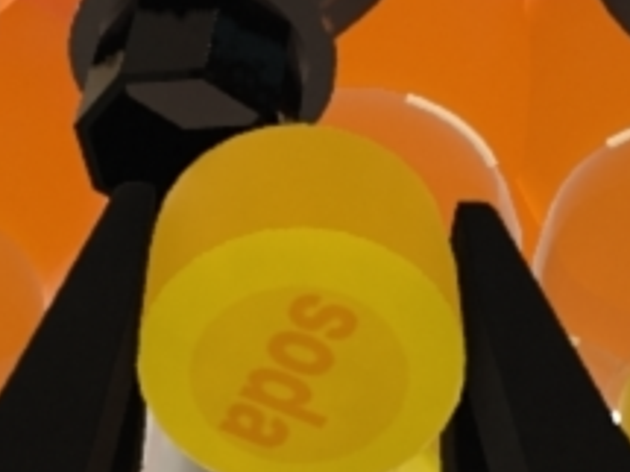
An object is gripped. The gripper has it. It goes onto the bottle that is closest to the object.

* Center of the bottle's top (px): (182, 153)

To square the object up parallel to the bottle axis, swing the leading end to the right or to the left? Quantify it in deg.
Right, 3.1°

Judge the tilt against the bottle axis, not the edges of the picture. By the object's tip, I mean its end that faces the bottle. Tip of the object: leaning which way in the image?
Left

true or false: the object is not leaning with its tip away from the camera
false

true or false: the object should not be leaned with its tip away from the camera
true
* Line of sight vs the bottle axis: 42.2°
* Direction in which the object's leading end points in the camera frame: [0.04, -0.45, 0.89]
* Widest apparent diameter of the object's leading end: 294 px
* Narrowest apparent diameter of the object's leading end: 248 px

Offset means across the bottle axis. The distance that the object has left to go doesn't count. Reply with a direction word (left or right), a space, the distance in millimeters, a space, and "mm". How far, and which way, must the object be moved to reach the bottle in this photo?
left 13.1 mm

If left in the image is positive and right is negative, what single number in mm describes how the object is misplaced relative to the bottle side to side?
-13.1 mm

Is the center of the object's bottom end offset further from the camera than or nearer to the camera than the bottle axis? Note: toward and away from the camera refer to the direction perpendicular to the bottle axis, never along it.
Nearer

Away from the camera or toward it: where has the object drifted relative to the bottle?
Toward it
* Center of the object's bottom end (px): (299, 253)
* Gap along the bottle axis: 15.2 mm
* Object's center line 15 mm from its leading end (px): (300, 348)
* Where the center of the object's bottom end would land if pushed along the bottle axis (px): (312, 148)
